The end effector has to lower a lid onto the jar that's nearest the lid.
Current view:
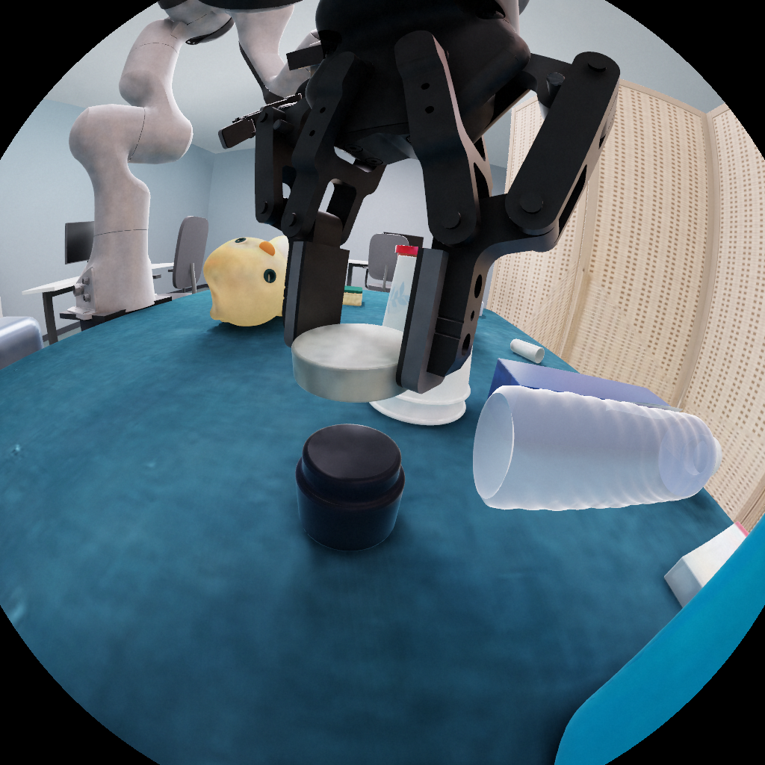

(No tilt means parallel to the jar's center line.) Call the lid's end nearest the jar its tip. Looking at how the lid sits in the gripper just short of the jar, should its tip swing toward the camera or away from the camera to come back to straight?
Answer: Its tip should swing 3.9° toward the camera.

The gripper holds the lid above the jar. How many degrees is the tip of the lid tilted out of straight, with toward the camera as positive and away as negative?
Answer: -3.9°

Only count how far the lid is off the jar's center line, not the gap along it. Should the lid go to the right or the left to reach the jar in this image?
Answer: The right

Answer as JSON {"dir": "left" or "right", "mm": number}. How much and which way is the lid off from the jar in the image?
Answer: {"dir": "left", "mm": 1.2}

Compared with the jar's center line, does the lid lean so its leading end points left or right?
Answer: Right

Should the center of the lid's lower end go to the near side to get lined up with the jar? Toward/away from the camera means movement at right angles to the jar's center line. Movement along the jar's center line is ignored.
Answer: Yes

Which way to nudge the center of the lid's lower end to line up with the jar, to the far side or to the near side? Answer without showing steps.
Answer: Near side

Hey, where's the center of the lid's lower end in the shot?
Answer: (355, 371)

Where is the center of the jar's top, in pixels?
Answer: (352, 448)

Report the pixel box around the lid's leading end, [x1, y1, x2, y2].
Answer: [293, 348, 416, 404]

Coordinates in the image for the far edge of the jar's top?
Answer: (354, 422)

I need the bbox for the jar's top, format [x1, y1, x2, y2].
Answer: [302, 422, 401, 481]

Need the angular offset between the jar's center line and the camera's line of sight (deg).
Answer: 53.4

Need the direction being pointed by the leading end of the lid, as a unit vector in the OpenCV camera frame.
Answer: [-0.06, 0.88, 0.47]

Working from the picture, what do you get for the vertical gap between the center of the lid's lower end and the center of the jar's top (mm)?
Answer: 26.0

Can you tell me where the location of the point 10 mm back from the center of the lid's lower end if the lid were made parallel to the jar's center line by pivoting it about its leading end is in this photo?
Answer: (358, 341)

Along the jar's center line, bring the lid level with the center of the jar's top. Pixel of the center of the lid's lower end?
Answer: (349, 437)
